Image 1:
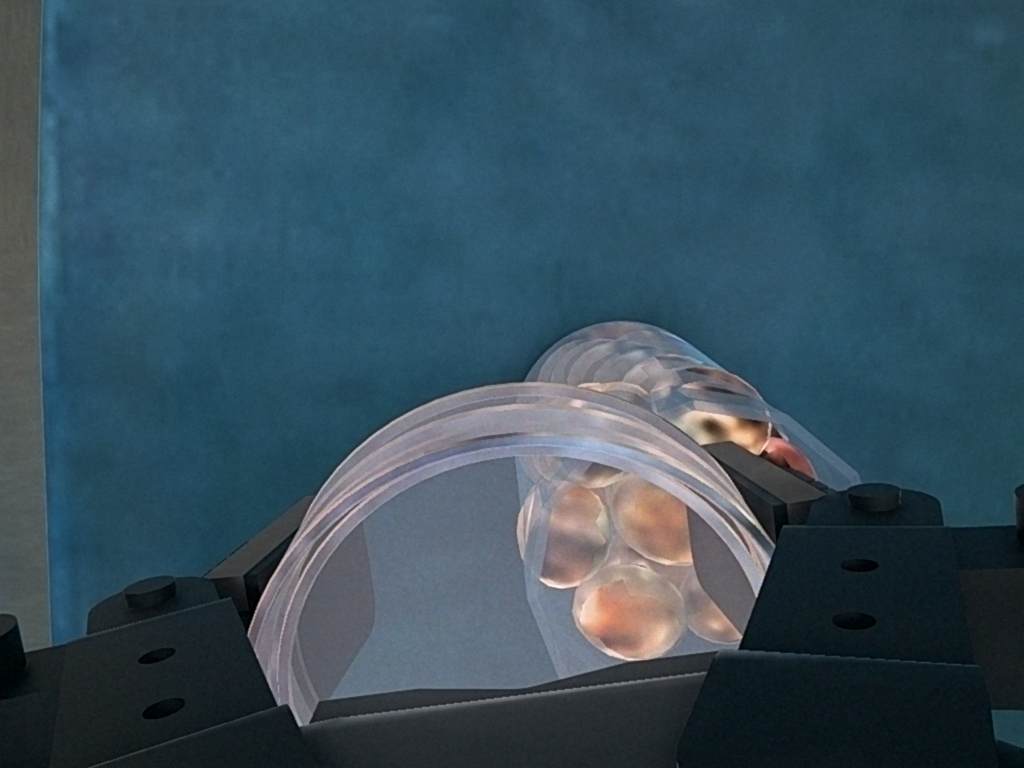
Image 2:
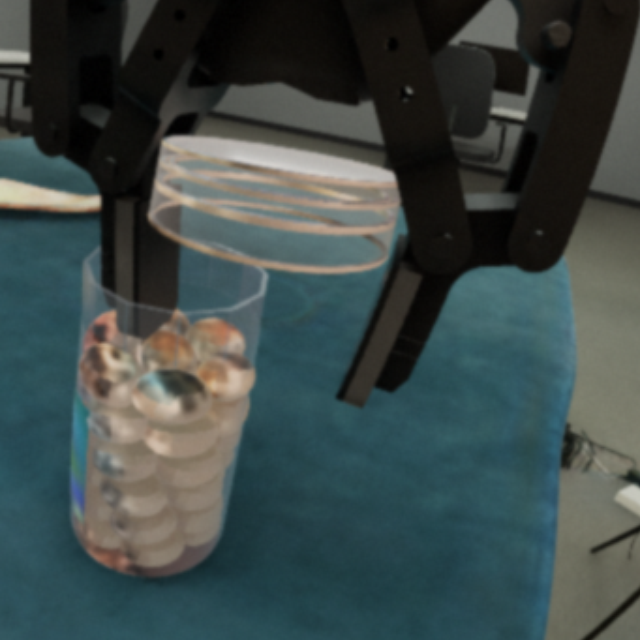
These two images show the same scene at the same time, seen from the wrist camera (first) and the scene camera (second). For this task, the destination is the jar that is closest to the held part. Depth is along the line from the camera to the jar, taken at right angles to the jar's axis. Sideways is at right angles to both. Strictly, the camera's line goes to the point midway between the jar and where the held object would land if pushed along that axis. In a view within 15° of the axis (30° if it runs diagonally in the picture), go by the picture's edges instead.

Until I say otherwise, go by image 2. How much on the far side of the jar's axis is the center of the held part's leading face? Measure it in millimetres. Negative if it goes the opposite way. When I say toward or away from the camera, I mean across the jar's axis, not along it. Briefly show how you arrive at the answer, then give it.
Image 2: leading end at (268, 232), jar at (176, 269)
Image 1: leading end at (528, 615), jar at (707, 577)
Let g be the gap along the axis, d the offset away from image 2's camera, and s the offset to the right in image 2
s ≈ 21.1 mm
In image 2 it looks 10.0 mm out along the axis: 0.91 g + 0.41 d - 0.03 s = 10.0
In image 1 it looks -7.4 mm out along the axis: 0.41 g + 0.9 d - 0.12 s = -7.4
Solving: g = 17.8 mm, d = -13.5 mm
Answer: -13.5
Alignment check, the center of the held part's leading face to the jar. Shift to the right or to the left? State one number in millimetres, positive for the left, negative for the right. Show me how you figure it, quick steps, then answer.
Leading end at (268, 232), jar at (176, 269)
Gap along the axis ≈ 17.9 mm
Pushed straight on, it lands at (257, 302)
Its miss has a component of 84.9 px to the right
Scale that way ≈ 4.02 px/mm
Offset = 84.9 / 4.02 = 21.1 mm
Answer: 21.1
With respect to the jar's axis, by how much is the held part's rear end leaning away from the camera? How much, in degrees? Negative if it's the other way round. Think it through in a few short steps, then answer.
If it were straight, the held part would be seen about 71° from end-on
It's seen about 77° from end-on
Its rear end leans 77 - 71 = 6° further from the camera, so its leading end points nearer to the camera
Answer: 6
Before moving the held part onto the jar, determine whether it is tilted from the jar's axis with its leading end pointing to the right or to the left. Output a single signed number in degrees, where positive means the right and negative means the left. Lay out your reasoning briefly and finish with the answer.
Leading end at (268, 232)
10 mm back along its center line: (276, 190)
If it were straight, that would be at (274, 190)
The difference has a component of 1.7 px to the right
At about 4.46 px/mm, that's 1.7 / 4.46 = 0.4 mm
Its rear end leans asin(0.4 / 10) = 2° that way, so its leading end points to the left
Answer: -2
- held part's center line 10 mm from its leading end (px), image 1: (533, 663)
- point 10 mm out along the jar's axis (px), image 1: (727, 606)
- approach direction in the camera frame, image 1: [-0.02, -0.13, 0.99]
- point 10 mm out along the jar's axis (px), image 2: (179, 233)
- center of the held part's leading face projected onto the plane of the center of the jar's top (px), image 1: (522, 562)
